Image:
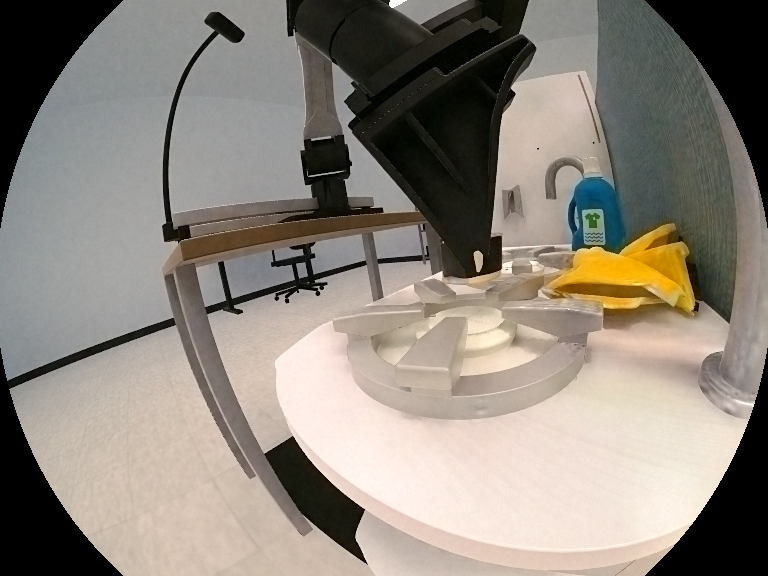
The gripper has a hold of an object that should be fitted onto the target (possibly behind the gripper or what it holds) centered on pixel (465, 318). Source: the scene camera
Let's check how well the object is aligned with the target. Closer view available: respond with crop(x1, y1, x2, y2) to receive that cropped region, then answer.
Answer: crop(390, 240, 540, 390)
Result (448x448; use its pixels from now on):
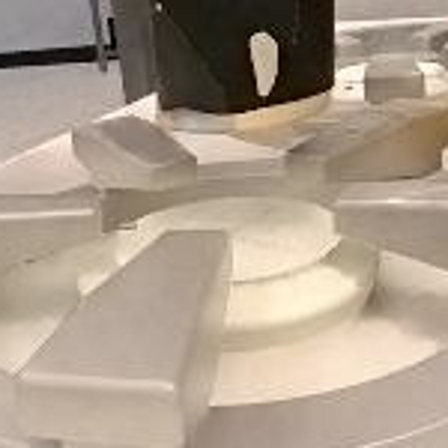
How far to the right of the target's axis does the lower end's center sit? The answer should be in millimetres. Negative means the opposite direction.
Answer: 5
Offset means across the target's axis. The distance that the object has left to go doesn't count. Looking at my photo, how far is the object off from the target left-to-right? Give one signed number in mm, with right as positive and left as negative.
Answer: +5 mm
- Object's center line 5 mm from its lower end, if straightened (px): x=241, y=90
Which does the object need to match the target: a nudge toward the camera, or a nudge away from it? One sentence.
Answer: It needs a nudge toward the camera.
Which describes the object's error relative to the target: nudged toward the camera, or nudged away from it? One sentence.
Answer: It's nudged away from the camera.
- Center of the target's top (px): x=226, y=233
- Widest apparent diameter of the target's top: 236 px
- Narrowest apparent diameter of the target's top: 83 px
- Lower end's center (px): x=244, y=117
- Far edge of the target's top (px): x=225, y=197
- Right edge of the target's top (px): x=344, y=222
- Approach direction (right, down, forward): [0.16, 0.97, 0.20]
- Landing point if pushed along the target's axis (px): x=252, y=215
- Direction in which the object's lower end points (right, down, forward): [0.18, 0.97, 0.17]
